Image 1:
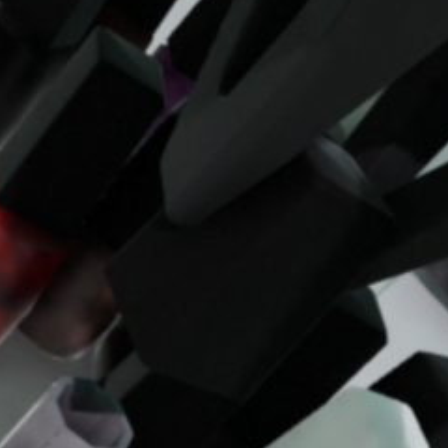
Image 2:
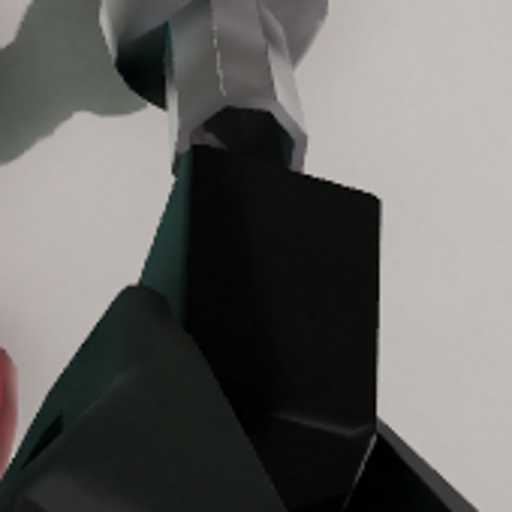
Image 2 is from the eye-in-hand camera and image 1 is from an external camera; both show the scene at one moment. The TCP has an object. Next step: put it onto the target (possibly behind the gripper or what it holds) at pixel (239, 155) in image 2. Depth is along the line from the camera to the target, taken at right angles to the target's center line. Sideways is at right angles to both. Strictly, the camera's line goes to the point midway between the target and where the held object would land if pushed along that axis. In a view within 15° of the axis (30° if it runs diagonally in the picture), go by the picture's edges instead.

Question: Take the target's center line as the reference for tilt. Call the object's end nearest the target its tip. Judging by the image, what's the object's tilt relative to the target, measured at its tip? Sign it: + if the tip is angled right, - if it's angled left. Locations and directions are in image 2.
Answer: 6°

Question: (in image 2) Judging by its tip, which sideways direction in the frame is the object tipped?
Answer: Right

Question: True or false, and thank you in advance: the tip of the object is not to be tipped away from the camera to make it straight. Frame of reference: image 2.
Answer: False

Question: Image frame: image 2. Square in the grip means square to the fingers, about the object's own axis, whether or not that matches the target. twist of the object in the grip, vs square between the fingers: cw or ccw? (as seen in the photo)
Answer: ccw

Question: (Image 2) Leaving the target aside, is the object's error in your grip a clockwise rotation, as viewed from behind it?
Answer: No
